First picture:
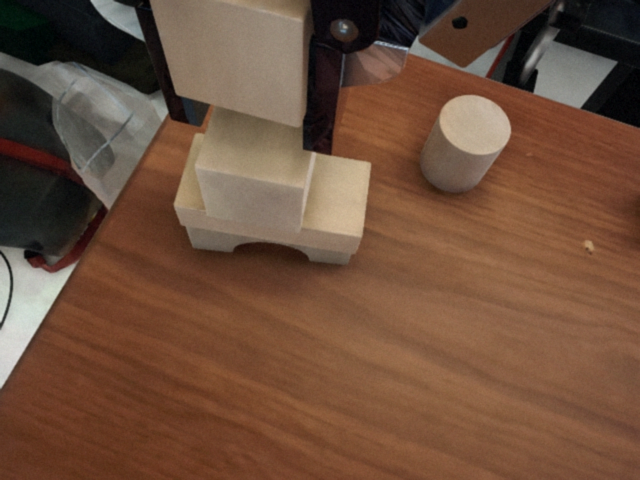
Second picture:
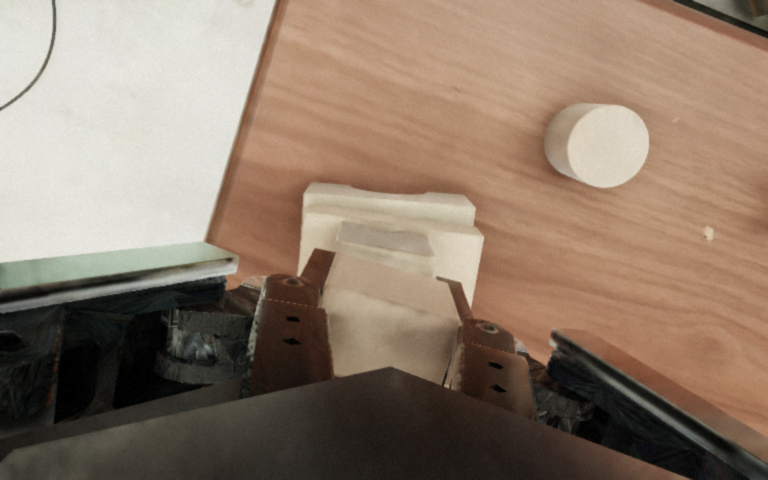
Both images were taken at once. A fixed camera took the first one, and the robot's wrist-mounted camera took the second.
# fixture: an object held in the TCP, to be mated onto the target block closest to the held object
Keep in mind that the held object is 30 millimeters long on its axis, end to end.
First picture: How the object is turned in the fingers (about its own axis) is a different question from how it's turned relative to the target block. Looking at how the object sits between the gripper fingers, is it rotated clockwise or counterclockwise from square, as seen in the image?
Clockwise
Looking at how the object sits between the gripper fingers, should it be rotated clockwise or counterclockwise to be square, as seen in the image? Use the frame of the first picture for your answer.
Counterclockwise
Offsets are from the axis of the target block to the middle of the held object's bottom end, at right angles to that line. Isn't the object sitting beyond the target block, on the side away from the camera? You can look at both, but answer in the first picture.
Yes
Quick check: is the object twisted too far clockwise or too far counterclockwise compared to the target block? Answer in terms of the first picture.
clockwise
